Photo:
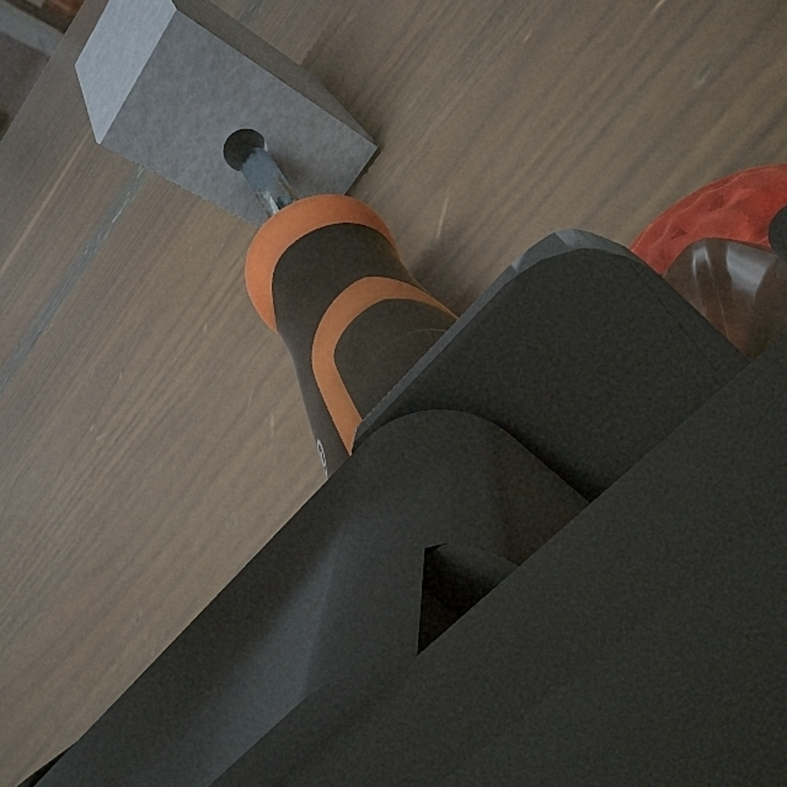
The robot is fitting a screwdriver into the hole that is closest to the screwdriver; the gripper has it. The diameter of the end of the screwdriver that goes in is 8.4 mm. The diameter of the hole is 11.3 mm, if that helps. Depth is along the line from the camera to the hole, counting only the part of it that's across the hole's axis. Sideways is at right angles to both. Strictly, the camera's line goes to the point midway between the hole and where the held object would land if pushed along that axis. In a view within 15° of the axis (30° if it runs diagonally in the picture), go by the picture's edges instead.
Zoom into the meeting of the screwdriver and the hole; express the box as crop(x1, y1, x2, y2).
crop(190, 90, 320, 220)
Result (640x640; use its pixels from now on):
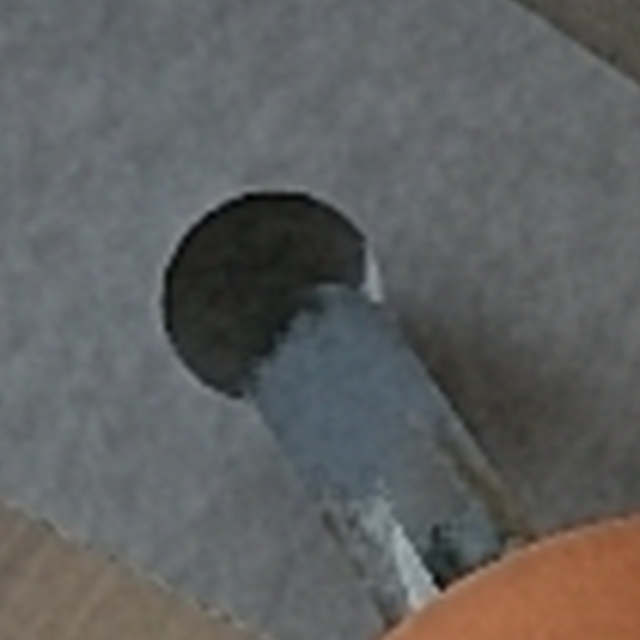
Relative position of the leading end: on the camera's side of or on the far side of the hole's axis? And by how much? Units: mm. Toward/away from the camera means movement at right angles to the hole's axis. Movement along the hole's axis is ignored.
far side, 3 mm
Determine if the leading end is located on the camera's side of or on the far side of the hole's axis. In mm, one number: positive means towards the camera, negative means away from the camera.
-3
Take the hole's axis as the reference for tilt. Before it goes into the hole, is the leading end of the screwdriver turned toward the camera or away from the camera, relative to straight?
toward
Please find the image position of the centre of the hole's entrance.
(272, 298)
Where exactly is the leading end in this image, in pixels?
(321, 359)
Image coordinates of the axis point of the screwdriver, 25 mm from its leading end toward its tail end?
(464, 584)
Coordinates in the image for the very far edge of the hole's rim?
(326, 387)
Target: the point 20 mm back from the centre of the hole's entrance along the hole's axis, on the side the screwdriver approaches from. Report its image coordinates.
(374, 464)
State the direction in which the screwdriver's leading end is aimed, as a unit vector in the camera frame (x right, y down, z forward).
[-0.39, -0.63, 0.68]
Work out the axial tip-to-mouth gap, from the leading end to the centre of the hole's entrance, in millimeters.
1 mm
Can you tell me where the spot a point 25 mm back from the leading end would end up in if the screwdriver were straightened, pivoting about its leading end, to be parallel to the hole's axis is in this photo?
(454, 574)
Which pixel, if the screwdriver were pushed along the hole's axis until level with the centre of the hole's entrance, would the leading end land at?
(314, 348)
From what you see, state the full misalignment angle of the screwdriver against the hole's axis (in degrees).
2 degrees
